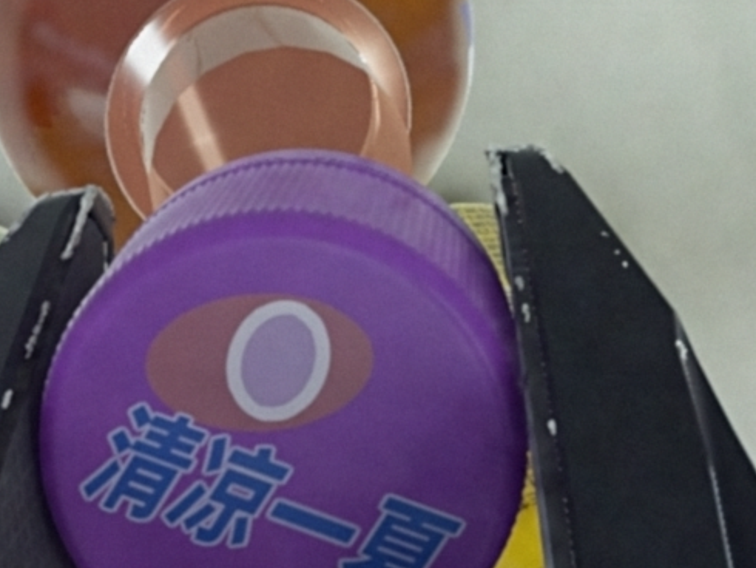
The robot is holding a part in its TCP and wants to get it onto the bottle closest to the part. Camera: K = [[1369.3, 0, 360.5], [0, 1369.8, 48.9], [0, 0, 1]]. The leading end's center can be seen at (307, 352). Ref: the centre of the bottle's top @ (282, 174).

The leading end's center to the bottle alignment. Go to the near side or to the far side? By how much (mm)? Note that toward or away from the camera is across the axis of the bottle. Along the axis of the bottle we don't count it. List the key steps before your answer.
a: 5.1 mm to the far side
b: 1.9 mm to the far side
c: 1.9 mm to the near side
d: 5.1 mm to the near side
Leading end at (307, 352), bottle at (282, 174)
Gap along the axis ≈ 29.6 mm
Pushed straight on, it lands at (260, 203)
Its miss has a component of 19.9 px to the far side
Scale that way ≈ 10.26 px/mm
Offset = 19.9 / 10.26 = 1.9 mm
Answer: c
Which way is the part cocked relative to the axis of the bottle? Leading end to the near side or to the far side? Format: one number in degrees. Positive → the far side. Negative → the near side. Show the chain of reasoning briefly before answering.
Leading end at (307, 352)
10 mm back along its center line: (293, 405)
If it were straight, that would be at (330, 423)
The difference has a component of 27.1 px to the near side
At about 13.96 px/mm, that's 27.1 / 13.96 = 1.9 mm
Its tail end leans asin(1.9 / 10) = 11° that way, so its leading end points to the far side
Answer: +11
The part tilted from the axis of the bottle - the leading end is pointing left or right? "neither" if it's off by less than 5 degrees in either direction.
right
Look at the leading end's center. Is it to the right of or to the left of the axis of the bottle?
left
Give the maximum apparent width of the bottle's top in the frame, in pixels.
267 px
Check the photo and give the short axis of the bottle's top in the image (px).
247 px
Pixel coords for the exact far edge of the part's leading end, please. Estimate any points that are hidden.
(367, 542)
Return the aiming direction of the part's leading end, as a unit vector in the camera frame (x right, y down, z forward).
[0.05, -0.12, 0.99]
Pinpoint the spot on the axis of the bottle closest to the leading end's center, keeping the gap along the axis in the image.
(337, 314)
